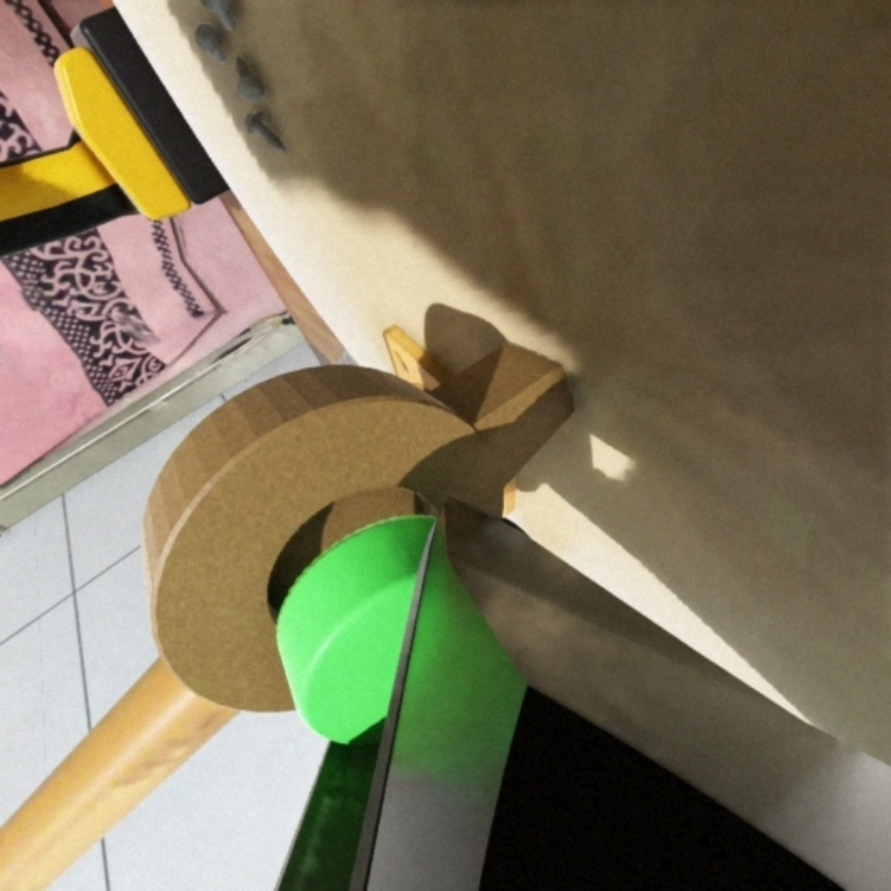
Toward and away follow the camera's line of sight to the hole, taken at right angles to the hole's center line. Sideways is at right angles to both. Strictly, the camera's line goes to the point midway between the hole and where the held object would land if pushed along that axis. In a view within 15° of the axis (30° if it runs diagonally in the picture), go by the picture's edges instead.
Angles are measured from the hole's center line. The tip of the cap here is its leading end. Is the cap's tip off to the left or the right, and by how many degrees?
The right, 5°

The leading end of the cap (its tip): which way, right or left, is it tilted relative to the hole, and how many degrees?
Right, 5°

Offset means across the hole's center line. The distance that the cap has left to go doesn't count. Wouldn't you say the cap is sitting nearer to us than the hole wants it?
Yes

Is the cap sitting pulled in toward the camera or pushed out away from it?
Pulled in toward the camera, 5 mm.

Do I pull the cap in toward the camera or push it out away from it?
Push it out away from the camera, 5 mm.
